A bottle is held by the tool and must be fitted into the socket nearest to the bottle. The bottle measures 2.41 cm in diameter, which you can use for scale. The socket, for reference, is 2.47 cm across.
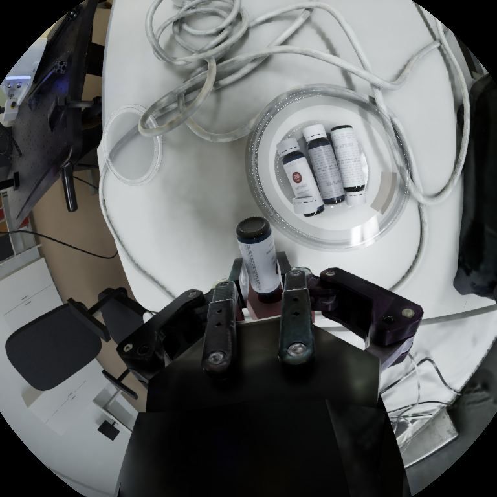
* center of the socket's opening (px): (271,295)
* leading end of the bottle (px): (267,291)
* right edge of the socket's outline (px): (285,293)
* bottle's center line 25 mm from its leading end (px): (263,272)
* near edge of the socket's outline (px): (272,303)
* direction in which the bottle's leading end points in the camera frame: [0.21, 0.76, 0.61]
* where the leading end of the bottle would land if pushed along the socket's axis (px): (268,296)
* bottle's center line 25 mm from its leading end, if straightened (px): (263,266)
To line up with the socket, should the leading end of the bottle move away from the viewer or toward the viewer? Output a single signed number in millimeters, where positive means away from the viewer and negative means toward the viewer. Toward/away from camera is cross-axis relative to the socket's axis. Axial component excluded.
0.5
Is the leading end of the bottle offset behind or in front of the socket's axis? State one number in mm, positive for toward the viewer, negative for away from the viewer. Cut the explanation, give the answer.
0.5
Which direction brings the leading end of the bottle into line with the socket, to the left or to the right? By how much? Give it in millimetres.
2.6 mm right
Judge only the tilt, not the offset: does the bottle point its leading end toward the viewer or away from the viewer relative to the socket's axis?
away
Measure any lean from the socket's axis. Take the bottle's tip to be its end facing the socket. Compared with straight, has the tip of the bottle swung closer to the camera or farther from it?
farther
